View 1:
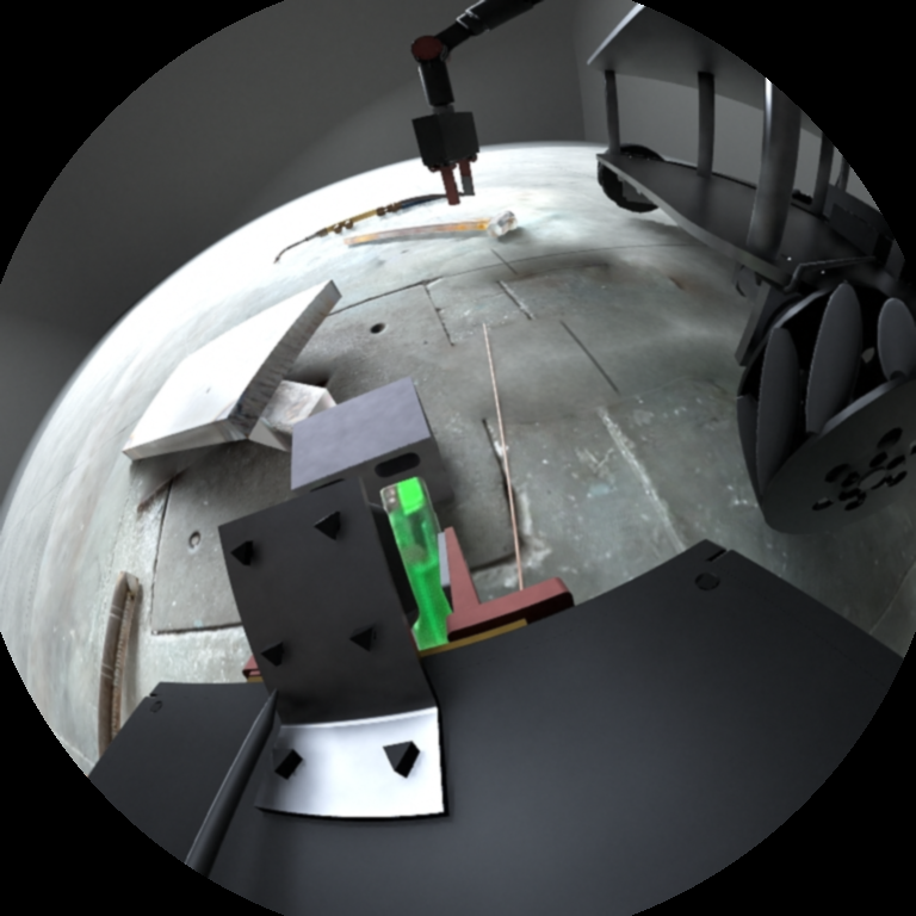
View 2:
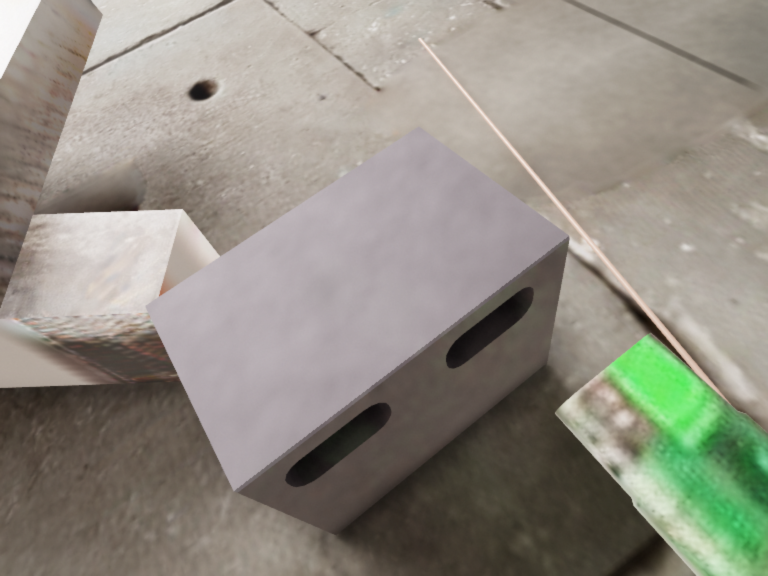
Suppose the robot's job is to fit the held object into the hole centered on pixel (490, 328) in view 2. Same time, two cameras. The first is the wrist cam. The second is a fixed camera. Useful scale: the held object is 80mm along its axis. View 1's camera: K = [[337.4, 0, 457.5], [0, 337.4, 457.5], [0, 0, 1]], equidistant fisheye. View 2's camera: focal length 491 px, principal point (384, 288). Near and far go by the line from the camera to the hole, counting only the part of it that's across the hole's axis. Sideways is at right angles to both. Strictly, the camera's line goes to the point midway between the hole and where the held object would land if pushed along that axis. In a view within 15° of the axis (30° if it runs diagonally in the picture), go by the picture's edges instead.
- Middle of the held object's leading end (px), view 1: (402, 486)
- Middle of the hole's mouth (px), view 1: (397, 465)
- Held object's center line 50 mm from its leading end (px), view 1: (430, 589)
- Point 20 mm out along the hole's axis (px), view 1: (404, 494)
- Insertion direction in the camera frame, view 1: [-0.29, -0.75, 0.59]
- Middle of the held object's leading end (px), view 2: (602, 373)
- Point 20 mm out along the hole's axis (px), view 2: (557, 392)
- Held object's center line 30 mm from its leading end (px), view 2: (757, 528)
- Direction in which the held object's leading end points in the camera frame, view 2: [-0.58, -0.69, 0.43]
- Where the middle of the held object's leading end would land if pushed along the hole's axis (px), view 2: (501, 283)
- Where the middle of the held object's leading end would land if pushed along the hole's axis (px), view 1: (393, 447)
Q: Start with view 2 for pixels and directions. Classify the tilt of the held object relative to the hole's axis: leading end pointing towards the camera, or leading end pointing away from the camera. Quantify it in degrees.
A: Towards, 6°
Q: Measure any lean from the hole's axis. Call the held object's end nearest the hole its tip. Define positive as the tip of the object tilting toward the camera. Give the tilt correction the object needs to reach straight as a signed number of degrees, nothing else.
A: -6
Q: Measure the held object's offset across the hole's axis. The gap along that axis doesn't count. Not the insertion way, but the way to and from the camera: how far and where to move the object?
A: 13.4 mm farther from the camera
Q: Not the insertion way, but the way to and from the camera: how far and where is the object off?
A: 13.4 mm too close to the camera
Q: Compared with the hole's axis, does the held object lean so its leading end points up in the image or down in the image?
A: Up
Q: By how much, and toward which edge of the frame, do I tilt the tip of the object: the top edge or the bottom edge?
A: 4° toward the bottom edge
